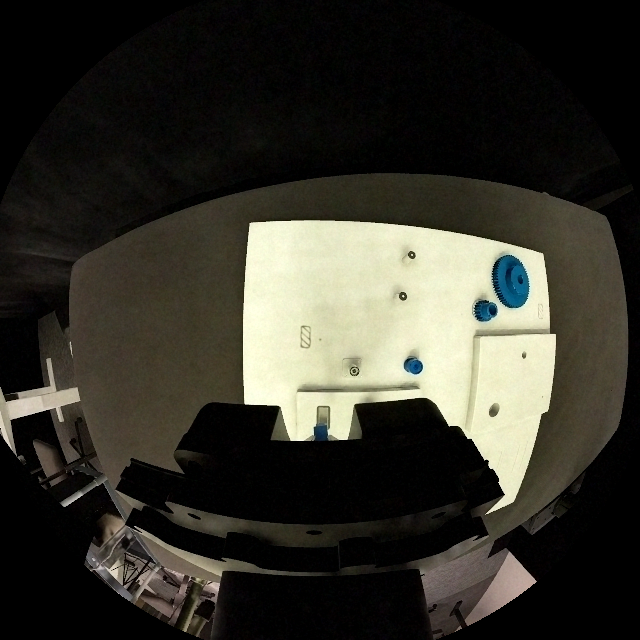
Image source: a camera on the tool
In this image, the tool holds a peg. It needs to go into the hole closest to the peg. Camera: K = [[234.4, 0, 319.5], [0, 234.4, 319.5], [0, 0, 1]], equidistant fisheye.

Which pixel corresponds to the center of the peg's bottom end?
(321, 434)
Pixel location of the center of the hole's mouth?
(323, 418)
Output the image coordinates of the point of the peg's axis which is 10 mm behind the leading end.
(321, 439)
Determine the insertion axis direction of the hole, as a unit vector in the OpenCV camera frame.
[0.00, 0.04, 1.00]
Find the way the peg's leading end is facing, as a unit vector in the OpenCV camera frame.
[-0.01, 0.10, 0.99]
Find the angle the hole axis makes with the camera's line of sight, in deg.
22 degrees
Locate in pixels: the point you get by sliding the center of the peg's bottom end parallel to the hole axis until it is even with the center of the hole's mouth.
(321, 417)
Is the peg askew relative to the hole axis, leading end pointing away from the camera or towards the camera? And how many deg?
Away, 4 degrees
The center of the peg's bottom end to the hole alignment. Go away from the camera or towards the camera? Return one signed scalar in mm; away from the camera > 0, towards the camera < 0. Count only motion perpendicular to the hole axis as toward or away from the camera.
0
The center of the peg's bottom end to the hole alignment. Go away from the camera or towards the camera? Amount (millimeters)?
0 mm
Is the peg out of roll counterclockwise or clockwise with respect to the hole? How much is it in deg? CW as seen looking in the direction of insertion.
Counterclockwise, 8 degrees
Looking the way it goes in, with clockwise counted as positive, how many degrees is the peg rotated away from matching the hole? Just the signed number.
-8
